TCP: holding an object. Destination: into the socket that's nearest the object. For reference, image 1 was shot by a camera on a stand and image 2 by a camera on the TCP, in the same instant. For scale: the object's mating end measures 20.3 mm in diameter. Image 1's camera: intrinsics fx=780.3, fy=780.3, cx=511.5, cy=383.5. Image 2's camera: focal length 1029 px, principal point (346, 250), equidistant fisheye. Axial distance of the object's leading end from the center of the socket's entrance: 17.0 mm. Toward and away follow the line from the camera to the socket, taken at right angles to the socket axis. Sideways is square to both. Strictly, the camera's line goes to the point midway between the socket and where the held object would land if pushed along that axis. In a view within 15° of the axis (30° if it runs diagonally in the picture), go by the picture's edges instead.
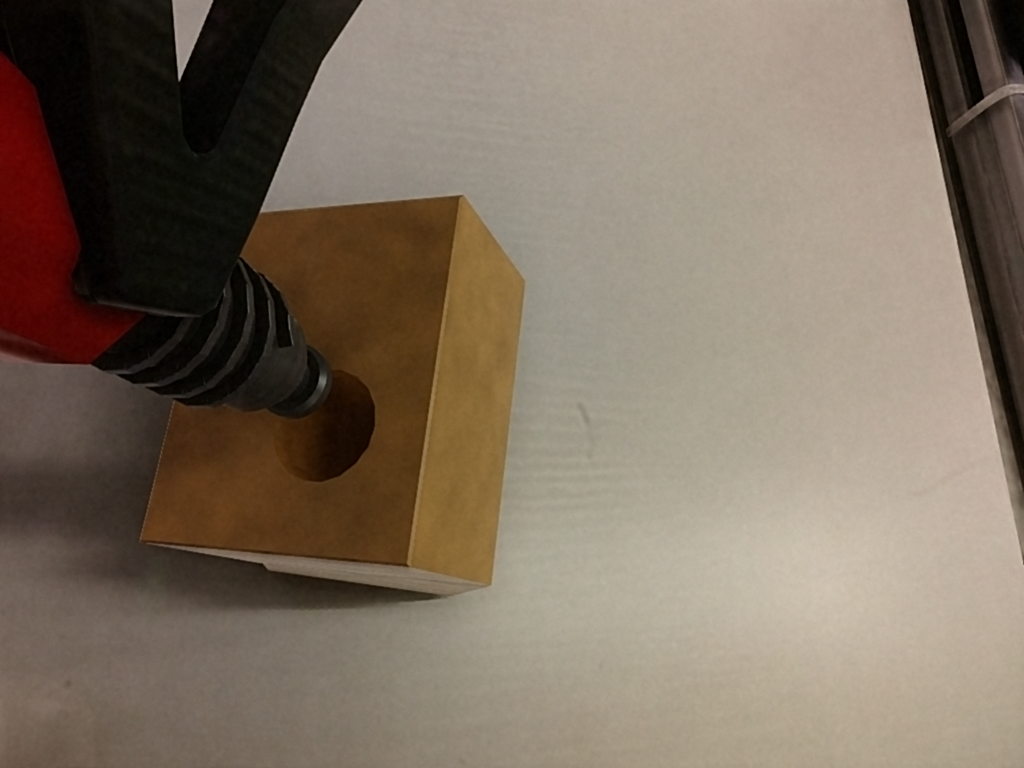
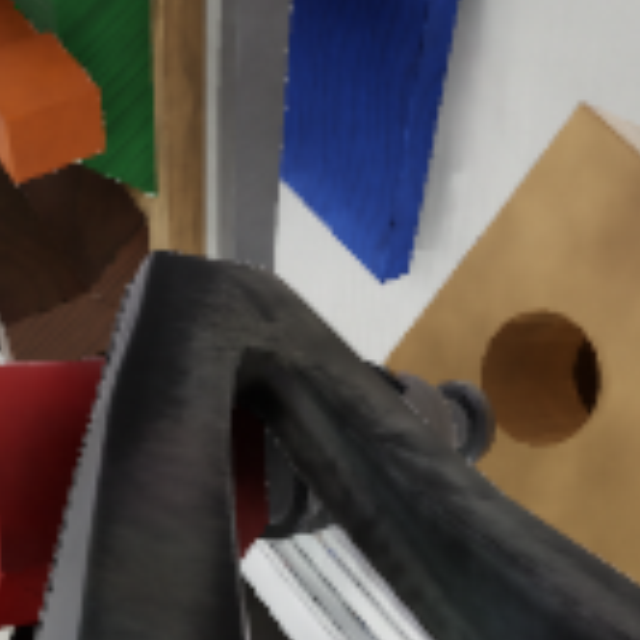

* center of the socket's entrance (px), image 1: (323, 424)
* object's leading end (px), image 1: (300, 384)
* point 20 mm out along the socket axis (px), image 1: (255, 391)
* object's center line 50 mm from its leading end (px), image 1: (57, 242)
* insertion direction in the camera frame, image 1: [0.32, 0.31, 0.89]
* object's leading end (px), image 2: (464, 422)
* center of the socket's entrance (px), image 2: (538, 378)
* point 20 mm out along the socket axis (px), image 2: (467, 382)
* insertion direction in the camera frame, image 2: [0.64, 0.07, 0.76]
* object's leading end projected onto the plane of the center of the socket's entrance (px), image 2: (524, 415)
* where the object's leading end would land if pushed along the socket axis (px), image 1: (353, 413)

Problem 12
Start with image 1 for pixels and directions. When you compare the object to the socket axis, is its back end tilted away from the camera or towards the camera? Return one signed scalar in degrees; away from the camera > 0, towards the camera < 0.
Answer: -5

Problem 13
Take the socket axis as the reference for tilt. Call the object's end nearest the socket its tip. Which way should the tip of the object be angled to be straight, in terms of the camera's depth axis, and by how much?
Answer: Toward the camera, 5°

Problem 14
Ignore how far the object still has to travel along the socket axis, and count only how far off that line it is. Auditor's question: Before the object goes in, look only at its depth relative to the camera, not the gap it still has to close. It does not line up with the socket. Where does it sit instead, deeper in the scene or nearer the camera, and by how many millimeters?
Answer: Nearer the camera, 4.6 mm

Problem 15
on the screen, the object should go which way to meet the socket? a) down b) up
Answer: a

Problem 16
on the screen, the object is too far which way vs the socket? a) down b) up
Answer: b

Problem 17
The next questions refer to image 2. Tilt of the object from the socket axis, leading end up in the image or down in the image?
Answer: up

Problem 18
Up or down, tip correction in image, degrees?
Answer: Down 2°

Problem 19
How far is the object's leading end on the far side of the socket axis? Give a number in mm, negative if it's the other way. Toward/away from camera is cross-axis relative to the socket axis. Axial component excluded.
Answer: 3.0

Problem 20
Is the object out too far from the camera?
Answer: Yes
